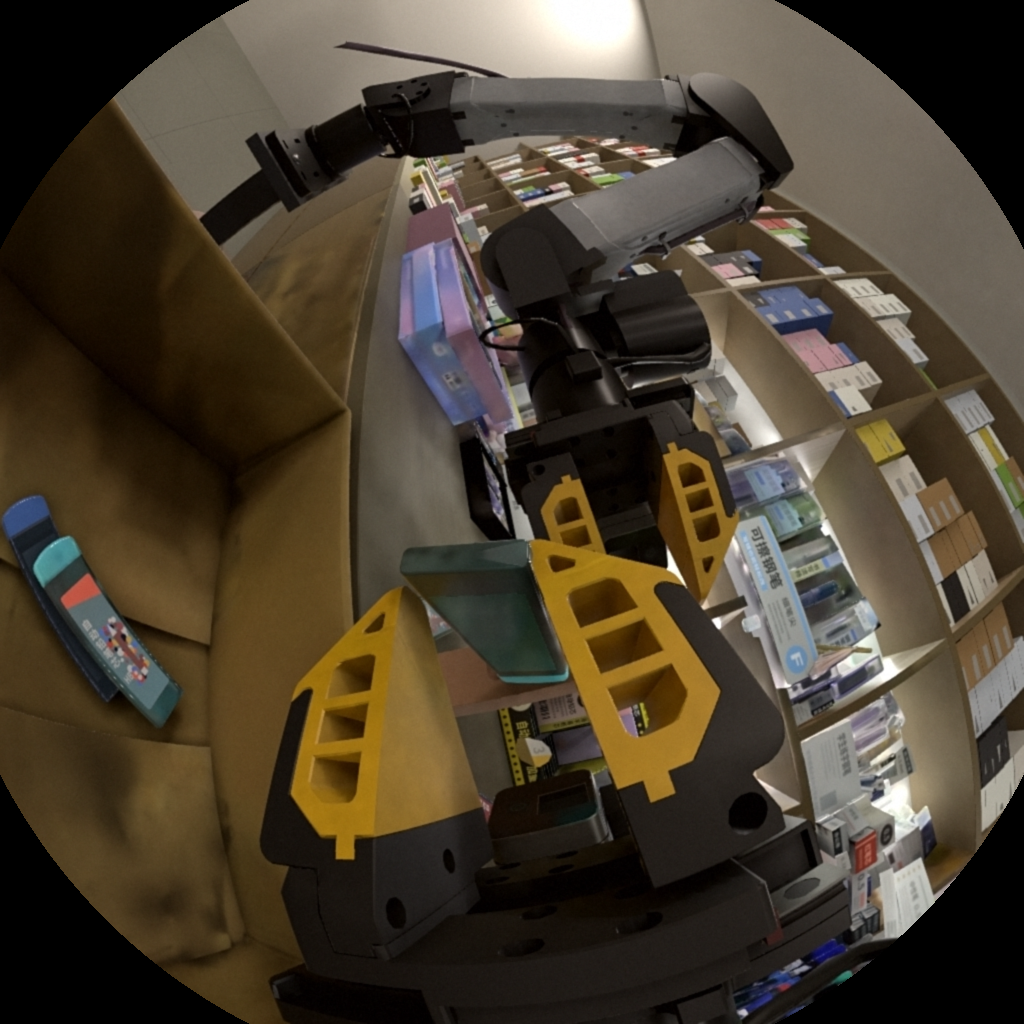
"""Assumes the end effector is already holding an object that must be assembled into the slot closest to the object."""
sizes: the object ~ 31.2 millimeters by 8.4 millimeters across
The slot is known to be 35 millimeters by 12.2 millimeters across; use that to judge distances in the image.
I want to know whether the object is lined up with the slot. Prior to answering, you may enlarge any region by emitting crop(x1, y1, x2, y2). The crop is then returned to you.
crop(370, 520, 630, 780)
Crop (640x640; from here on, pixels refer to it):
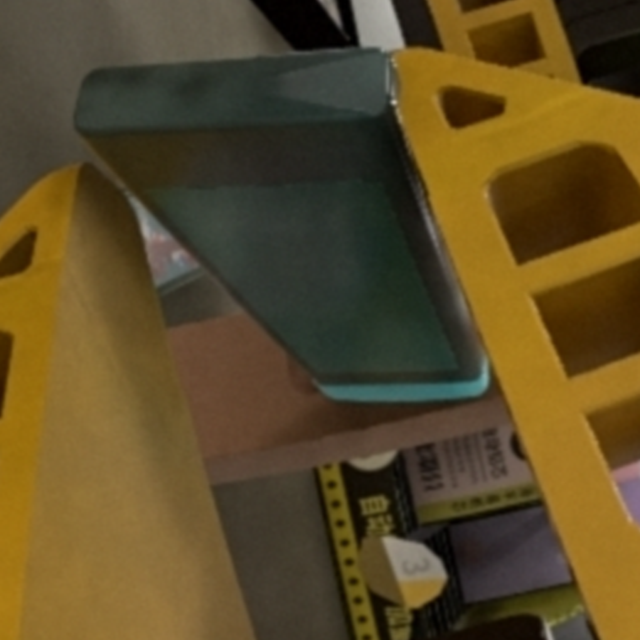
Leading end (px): (409, 381)
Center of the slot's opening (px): (367, 352)
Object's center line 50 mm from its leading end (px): (359, 305)
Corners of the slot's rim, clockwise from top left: (283, 343), (443, 304), (455, 360), (292, 398)
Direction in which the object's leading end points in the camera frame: [0.20, 0.59, 0.78]
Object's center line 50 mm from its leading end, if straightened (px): (326, 327)
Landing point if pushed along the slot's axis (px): (419, 388)
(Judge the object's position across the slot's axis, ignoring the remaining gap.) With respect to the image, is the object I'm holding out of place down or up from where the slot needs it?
down
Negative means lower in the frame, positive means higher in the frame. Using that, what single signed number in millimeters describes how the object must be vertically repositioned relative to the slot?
+8.3 mm
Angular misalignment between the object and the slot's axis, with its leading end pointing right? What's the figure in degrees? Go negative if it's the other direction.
-6
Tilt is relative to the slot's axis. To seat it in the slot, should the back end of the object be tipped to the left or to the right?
left
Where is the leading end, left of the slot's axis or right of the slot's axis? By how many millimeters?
Right, 10.8 mm
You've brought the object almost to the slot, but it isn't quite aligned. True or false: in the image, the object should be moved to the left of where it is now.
True
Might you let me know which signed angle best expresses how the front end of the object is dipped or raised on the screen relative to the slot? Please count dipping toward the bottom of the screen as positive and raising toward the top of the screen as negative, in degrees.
+4°
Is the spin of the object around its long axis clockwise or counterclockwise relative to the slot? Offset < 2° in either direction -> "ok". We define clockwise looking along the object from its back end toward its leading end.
Clockwise
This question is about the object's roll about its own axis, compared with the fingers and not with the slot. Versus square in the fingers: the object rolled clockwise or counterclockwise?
Clockwise
